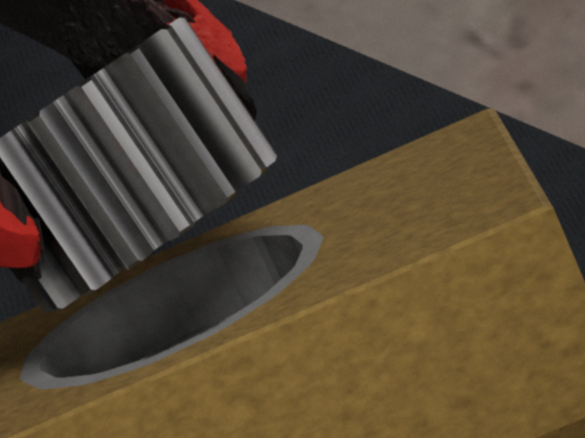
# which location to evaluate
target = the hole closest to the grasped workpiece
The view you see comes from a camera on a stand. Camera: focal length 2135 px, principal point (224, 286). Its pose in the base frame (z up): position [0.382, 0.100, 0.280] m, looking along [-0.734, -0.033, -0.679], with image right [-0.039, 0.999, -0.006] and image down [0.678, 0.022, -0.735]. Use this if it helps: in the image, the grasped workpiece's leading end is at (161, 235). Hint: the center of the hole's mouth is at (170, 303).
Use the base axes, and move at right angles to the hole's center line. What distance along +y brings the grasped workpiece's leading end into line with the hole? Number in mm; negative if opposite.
-3
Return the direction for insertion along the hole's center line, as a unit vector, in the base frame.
[0.38, 0.42, -0.82]
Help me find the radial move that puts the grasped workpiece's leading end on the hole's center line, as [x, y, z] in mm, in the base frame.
[-0.4, -3.3, -1.9]
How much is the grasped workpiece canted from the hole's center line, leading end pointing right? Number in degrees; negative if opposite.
8.5
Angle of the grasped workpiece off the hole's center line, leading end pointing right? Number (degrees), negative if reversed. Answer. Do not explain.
8.5
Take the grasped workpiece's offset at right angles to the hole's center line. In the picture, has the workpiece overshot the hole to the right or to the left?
It has overshot to the right.
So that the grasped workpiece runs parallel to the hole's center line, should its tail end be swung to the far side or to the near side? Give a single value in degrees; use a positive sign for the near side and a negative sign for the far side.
9.2
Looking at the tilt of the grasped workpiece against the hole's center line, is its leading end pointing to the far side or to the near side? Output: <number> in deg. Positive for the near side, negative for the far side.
9.2
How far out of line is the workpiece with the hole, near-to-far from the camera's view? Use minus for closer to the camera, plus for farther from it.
-2 mm
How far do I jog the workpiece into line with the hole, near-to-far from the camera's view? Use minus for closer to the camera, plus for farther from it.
+2 mm
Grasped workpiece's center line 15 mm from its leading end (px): (106, 153)
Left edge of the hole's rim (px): (39, 366)
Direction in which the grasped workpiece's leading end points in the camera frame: [0.56, 0.82, 0.11]
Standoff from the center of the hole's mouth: 11 mm
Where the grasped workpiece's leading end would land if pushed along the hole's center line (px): (191, 297)
